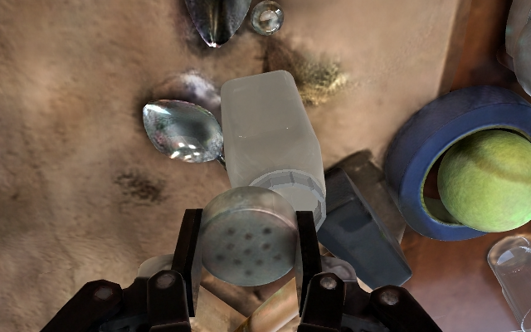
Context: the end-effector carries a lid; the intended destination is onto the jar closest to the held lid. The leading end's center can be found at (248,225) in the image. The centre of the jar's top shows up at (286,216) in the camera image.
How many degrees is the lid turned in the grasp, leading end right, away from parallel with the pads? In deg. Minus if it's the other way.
-1
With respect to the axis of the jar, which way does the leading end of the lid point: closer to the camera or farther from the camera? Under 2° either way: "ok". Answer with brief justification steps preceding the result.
If it were straight, the lid would be seen about 42° from end-on
It's seen about 37° from end-on
Its tail end leans 42 - 37 = 5° closer to the camera, so its leading end points farther from the camera
So: farther
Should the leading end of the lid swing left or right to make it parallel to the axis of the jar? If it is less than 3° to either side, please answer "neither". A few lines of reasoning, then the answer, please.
Leading end at (248,225)
10 mm back along its center line: (248,240)
If it were straight, that would be at (250,242)
The difference has a component of 2.1 px left
At about 2.51 px/mm, that's 2.1 / 2.51 = 0.8 mm
Its tail end leans asin(0.8 / 10) = 5° that way, so its leading end points right
So: left
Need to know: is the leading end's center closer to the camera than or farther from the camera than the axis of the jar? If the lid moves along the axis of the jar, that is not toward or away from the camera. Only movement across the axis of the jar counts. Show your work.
Leading end at (248,225), jar at (286,216)
Gap along the axis ≈ 5.2 mm
Pushed straight on, it lands at (247,217)
Its miss has a component of 6.1 px closer to the camera
Scale that way ≈ 1.77 px/mm
Offset = 6.1 / 1.77 = 3.4 mm
So: closer
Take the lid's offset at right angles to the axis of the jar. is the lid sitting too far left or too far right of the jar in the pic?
too far left
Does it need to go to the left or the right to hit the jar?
right
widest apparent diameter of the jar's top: 81 px
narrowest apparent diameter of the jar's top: 61 px
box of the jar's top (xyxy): [245, 183, 326, 245]
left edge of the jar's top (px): (246,223)
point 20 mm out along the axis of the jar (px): (294,248)
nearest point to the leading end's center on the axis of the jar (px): (288,224)
